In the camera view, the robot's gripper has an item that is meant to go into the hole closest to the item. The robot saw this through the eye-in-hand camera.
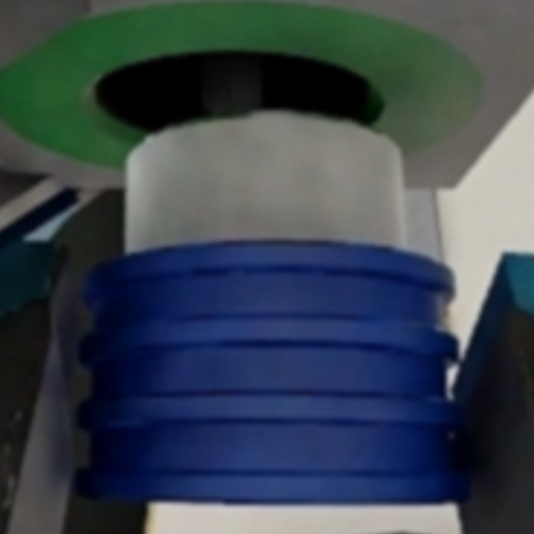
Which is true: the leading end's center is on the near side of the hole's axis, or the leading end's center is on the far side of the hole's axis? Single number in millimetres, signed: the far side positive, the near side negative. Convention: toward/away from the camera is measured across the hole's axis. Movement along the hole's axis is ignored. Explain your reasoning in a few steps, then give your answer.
Leading end at (261, 157), hole at (228, 110)
Gap along the axis ≈ 5.8 mm
Pushed straight in, it lands at (261, 111)
Its miss has a component of 1.3 px to the far side
Scale that way ≈ 2.9 px/mm
Offset = 1.3 / 2.9 = 0.4 mm
Answer: 0.4
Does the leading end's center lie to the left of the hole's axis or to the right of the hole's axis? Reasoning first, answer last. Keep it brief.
Leading end at (261, 157), hole at (228, 110)
Gap along the axis ≈ 5.8 mm
Pushed straight in, it lands at (261, 111)
Its miss has a component of 32.8 px right
Scale that way ≈ 8.34 px/mm
Offset = 32.8 / 8.34 = 3.9 mm
Answer: Right
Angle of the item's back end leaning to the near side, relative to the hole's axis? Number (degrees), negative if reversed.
1
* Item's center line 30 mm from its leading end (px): (266, 413)
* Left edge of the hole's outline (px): (86, 112)
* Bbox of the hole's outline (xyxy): [85, 51, 373, 154]
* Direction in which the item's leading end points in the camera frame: [0.01, -0.97, 0.25]
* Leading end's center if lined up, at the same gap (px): (228, 156)
